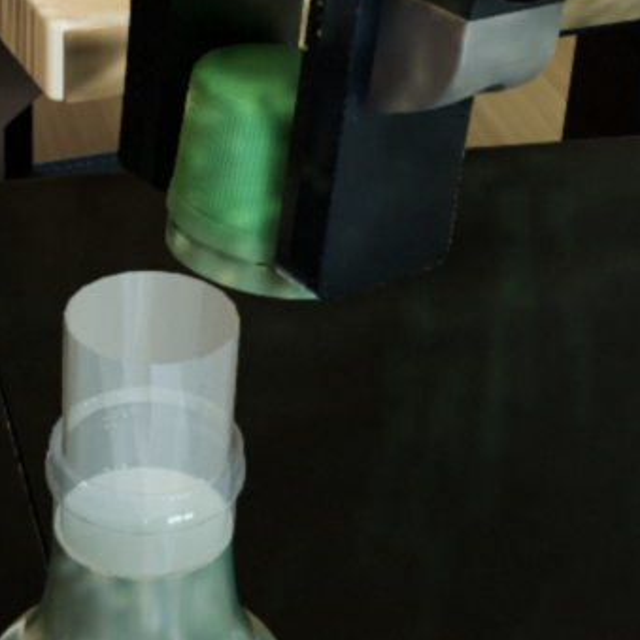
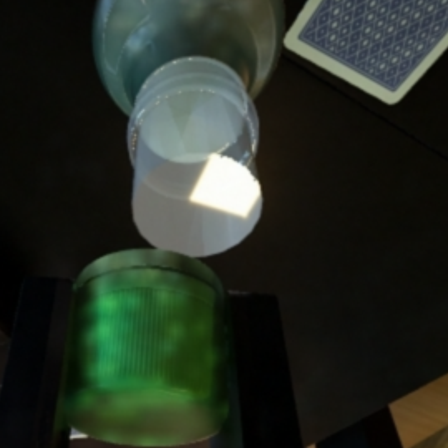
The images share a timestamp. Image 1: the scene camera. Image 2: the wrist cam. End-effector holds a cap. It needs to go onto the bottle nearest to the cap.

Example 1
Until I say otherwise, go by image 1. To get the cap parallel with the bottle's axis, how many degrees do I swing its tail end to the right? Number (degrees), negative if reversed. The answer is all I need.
-6

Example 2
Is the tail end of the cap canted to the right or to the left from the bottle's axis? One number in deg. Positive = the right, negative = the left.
6

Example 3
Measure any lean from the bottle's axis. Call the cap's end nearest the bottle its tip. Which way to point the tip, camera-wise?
Away from the camera.
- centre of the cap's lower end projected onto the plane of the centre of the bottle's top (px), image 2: x=149, y=261
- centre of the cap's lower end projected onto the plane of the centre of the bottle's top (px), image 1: x=264, y=309
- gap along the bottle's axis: 8.2 mm
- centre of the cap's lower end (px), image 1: x=268, y=251
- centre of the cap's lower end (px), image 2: x=148, y=294
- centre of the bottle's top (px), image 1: x=152, y=315
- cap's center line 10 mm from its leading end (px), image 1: x=283, y=176
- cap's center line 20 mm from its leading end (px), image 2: x=143, y=405
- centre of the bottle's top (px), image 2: x=196, y=210

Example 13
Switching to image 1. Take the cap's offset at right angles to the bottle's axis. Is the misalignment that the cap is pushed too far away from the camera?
Yes

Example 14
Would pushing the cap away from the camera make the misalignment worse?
Yes
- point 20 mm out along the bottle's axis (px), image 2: x=202, y=302
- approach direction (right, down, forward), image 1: [-0.10, 0.87, 0.49]
